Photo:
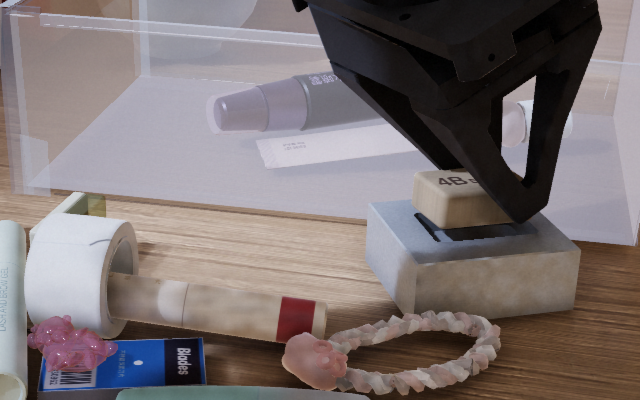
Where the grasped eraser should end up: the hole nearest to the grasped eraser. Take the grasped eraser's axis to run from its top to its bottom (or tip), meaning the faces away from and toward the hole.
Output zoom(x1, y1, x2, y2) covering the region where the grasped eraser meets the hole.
zoom(330, 90, 610, 370)
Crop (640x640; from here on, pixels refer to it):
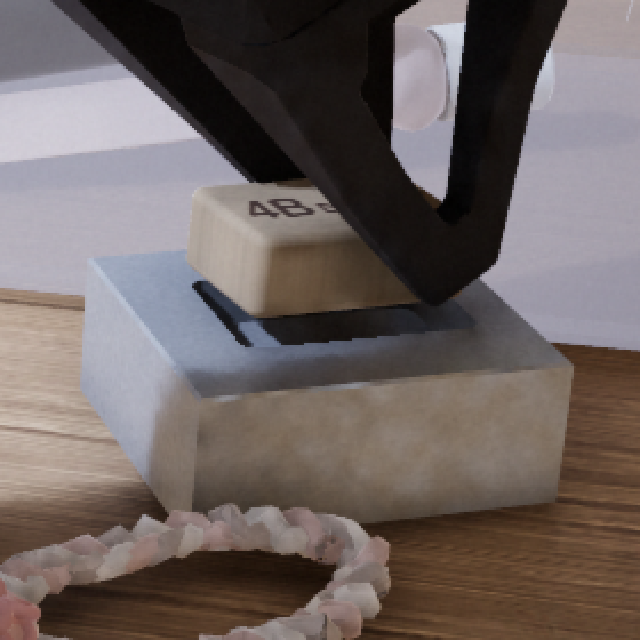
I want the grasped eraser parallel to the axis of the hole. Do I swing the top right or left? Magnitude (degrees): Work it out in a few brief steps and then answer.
Bottom at (322, 282)
10 mm back along its center line: (329, 224)
If it were straight, that would be at (327, 225)
The difference has a component of 1.8 px right
At about 6.34 px/mm, that's 1.8 / 6.34 = 0.3 mm
Its top leans asin(0.3 / 10) = 2° that way, so its bottom points left
Final answer: 2° left
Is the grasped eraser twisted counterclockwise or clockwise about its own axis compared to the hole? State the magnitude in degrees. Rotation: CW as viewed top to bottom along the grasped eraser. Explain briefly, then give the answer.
Across its bottom, its midline runs from (215, 292) to (426, 272)
Matched to the hole, that would run from (209, 287) to (432, 277)
So it's rolled about 6° counterclockwise
Final answer: 6° counterclockwise
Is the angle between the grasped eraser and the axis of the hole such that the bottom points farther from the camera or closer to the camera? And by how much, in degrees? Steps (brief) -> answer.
If it were straight, the grasped eraser would be seen about 66° from end-on
It's seen about 69° from end-on
Its top leans 69 - 66 = 3° farther from the camera, so its bottom points closer to the camera
Final answer: 3° closer
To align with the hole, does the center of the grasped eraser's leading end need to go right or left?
Right
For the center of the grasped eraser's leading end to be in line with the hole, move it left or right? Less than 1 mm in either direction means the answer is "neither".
Right
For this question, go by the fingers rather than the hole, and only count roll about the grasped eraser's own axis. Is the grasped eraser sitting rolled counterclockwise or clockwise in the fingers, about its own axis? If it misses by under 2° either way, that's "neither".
Clockwise
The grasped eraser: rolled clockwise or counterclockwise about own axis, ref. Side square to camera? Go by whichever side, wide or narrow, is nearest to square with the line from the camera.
Counterclockwise
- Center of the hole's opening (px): (332, 304)
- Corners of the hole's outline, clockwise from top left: (187, 281), (414, 261), (482, 326), (245, 349)
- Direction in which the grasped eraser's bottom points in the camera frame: [-0.07, 0.93, 0.36]
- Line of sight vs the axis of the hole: 66°
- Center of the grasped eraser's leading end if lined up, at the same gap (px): (334, 288)
